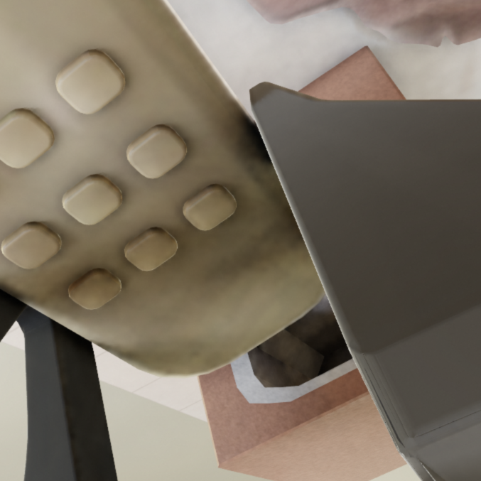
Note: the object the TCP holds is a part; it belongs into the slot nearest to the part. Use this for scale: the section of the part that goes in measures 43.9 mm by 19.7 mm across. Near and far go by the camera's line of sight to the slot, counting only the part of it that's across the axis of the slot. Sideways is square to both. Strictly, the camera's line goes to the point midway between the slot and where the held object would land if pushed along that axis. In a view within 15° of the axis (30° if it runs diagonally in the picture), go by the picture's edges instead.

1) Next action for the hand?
Swing the part's back end 4.9° down in the image and 6.9° toward the camera, pivoting on its leading end. Turn it 5.6° clockwise, as seen from its back end. Move the part 1.1 cm up in the image and 0.6 cm toward the camera. Then guide it straight in.

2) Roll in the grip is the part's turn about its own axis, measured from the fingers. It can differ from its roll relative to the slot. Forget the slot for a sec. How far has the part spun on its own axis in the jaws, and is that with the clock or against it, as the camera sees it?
4.8 degrees against the clock

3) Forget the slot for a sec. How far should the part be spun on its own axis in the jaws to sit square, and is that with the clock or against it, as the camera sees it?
4.8 degrees with the clock
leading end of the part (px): (260, 317)
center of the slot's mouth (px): (339, 311)
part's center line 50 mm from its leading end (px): (77, 154)
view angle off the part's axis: 42.3°
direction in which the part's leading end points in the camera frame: [0.52, 0.55, 0.66]
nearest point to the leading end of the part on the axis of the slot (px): (315, 289)
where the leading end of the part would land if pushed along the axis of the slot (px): (288, 336)
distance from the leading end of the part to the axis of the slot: 1.2 cm
